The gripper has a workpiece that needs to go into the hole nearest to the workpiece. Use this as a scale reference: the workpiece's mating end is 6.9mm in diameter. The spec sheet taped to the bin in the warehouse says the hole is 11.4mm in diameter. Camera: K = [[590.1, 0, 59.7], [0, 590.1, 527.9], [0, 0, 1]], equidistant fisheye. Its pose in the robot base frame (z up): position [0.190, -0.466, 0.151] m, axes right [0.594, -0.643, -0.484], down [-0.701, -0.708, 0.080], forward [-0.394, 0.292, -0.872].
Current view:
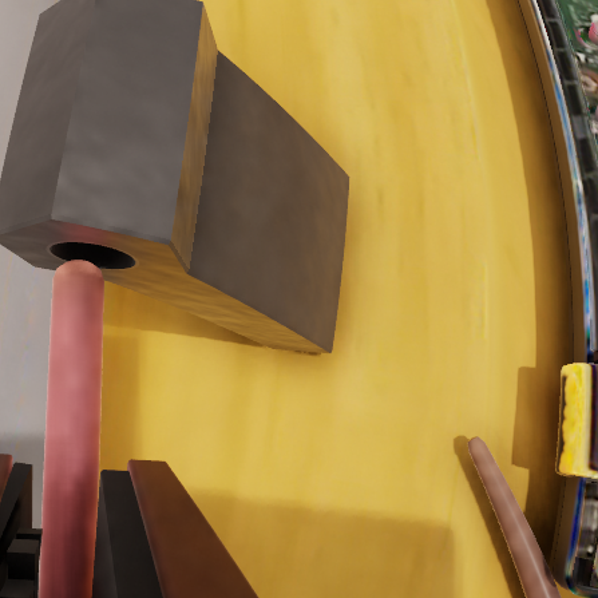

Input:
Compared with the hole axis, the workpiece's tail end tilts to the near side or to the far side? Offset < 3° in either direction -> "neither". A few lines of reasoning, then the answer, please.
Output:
If it were straight, the workpiece would be seen about 75° from end-on
It's seen about 66° from end-on
Its tail end leans 75 - 66 = 9° to the near side, so its leading end points to the far side
=> Near side
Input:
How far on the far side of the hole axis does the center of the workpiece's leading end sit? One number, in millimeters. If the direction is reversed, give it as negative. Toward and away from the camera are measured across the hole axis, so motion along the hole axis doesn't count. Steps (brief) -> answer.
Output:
Leading end at x=79, y=263, hole at x=92, y=256
Gap along the axis ≈ 1.4 mm
Pushed straight in, it lands at x=80, y=254
Its miss has a component of 0.1 px to the near side
Scale that way ≈ 2.02 px/mm
Offset = 0.1 / 2.02 = 0.0 mm
=> 0.0
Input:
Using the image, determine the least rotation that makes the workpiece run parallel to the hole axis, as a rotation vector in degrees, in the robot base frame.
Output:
[2, -3, -10]
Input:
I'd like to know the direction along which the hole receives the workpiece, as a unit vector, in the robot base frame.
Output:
[0.85, 0.53, 0.00]
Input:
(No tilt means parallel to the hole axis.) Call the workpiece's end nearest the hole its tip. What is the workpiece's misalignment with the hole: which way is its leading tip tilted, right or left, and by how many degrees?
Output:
Left, 7 degrees
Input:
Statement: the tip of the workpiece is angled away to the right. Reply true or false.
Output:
false
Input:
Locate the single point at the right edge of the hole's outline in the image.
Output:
x=135, y=264
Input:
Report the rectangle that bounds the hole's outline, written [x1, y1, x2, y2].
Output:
[49, 242, 135, 269]
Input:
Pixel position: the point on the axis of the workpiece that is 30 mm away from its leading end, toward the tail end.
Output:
x=70, y=487
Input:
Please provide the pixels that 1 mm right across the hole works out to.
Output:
7.5
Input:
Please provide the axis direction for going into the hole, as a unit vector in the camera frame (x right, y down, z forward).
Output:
[0.17, -0.97, -0.18]
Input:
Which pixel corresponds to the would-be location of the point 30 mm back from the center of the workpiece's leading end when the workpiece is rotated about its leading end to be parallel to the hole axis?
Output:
x=41, y=483
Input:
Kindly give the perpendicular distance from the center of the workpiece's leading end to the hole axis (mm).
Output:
1.6 mm
